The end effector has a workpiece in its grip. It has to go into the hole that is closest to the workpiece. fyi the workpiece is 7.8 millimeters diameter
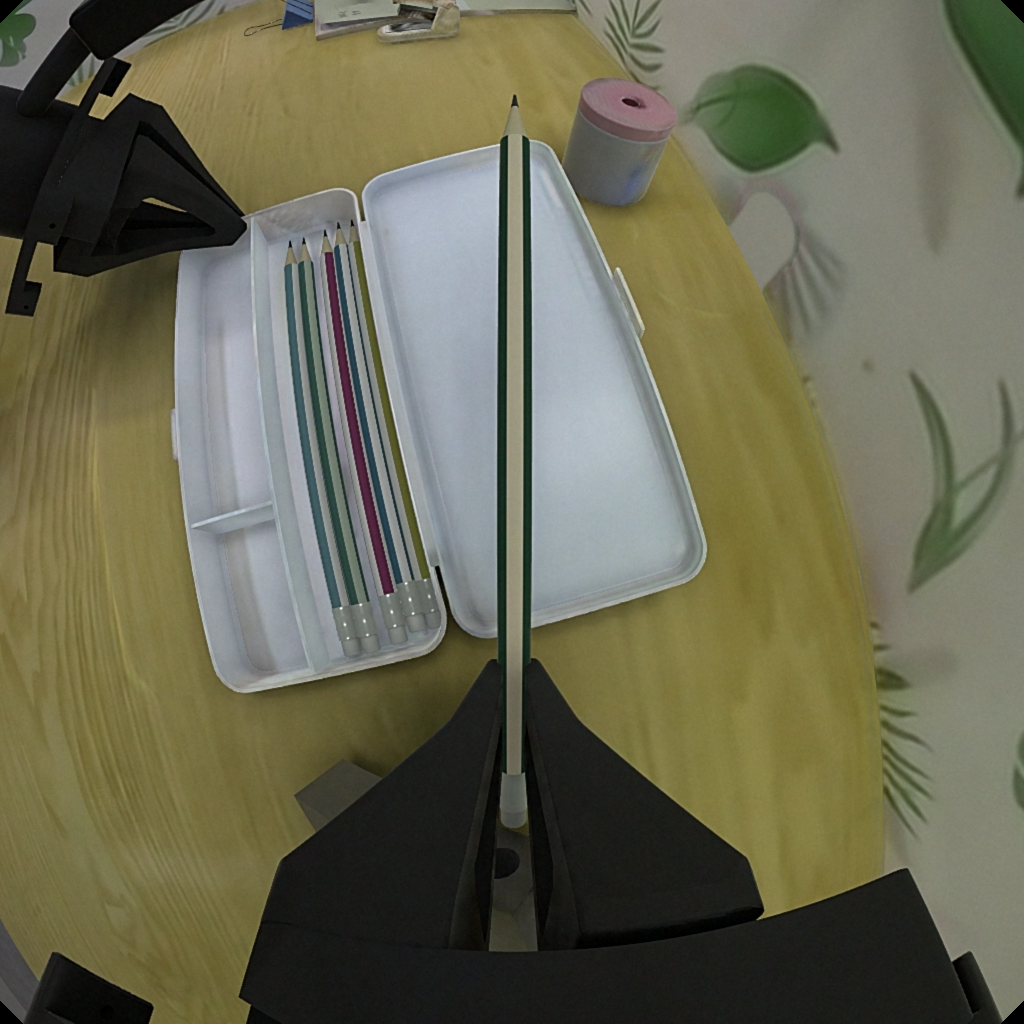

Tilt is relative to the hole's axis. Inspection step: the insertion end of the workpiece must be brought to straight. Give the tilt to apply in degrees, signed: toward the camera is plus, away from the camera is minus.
-4.5°
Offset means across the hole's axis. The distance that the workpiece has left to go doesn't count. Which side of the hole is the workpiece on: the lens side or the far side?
the far side
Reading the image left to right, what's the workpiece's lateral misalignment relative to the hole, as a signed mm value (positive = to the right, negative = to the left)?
+7.0 mm
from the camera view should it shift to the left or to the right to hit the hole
to the left
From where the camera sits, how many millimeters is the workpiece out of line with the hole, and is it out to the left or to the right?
7.0 mm, to the right
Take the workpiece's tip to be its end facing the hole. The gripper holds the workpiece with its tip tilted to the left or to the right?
The tip is tilted to the left.
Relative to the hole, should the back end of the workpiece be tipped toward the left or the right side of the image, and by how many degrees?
Toward the left side, 13.5 degrees
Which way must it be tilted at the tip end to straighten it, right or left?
right
